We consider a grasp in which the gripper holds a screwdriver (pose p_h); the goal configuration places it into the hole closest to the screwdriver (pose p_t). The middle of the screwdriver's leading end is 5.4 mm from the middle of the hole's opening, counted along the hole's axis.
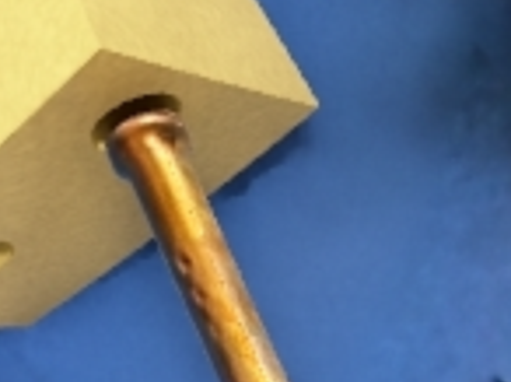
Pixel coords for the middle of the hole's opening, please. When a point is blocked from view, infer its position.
(136, 123)
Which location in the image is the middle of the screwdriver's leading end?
(141, 129)
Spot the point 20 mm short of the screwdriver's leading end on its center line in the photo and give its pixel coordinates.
(182, 222)
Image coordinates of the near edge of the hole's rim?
(126, 100)
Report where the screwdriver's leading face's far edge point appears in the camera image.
(149, 147)
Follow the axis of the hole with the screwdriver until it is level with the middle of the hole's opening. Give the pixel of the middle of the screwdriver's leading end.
(131, 106)
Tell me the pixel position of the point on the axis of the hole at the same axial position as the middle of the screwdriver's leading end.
(146, 145)
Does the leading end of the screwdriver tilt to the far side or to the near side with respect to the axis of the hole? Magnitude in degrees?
2° to the far side
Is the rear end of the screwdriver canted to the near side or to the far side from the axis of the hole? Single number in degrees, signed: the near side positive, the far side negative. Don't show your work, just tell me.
2
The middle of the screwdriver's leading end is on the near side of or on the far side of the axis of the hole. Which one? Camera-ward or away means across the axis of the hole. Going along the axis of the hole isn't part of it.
Near side
